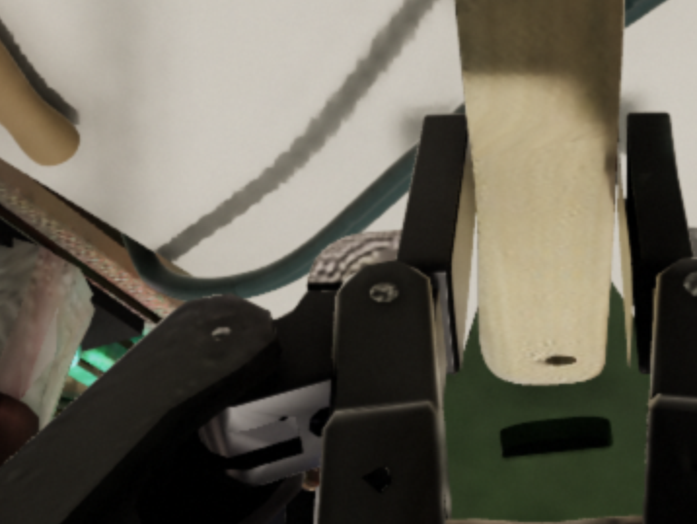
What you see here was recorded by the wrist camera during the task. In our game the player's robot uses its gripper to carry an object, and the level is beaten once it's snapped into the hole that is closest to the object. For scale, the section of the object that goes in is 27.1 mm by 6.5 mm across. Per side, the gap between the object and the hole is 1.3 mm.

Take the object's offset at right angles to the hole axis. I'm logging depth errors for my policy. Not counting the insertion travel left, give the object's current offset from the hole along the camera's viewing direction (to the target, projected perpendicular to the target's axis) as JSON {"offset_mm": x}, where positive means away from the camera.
{"offset_mm": 2.5}

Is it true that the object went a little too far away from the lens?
Yes

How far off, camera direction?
2.5 mm too far from the camera.

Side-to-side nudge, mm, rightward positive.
2.0 mm

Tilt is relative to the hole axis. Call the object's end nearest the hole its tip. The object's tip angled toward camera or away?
away

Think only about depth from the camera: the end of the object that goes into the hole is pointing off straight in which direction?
Away from the camera

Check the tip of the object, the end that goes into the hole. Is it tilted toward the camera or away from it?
Away from it

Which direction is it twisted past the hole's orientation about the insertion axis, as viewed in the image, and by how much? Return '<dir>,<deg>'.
clockwise,5.0
